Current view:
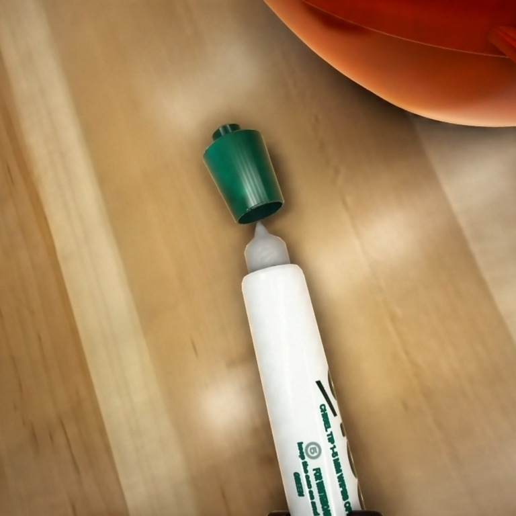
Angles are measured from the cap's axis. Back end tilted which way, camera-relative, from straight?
Toward the camera.

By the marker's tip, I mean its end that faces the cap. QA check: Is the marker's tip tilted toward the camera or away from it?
The tip is tilted 4° away from the camera.

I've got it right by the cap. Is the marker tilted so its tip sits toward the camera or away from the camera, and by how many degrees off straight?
Tip away from the camera, 4°

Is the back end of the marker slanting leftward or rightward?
It slants leftward.

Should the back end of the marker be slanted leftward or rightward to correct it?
It should be slanted rightward.

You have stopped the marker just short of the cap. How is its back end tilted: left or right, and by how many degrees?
Left, 9°

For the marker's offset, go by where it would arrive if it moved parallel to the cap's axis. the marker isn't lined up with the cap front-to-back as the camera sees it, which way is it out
forward, toward the camera

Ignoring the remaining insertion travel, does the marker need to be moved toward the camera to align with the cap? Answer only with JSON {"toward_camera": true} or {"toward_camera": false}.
{"toward_camera": false}

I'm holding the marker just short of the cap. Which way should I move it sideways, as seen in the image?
Right.

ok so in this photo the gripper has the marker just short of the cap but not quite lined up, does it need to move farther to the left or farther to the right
farther to the right
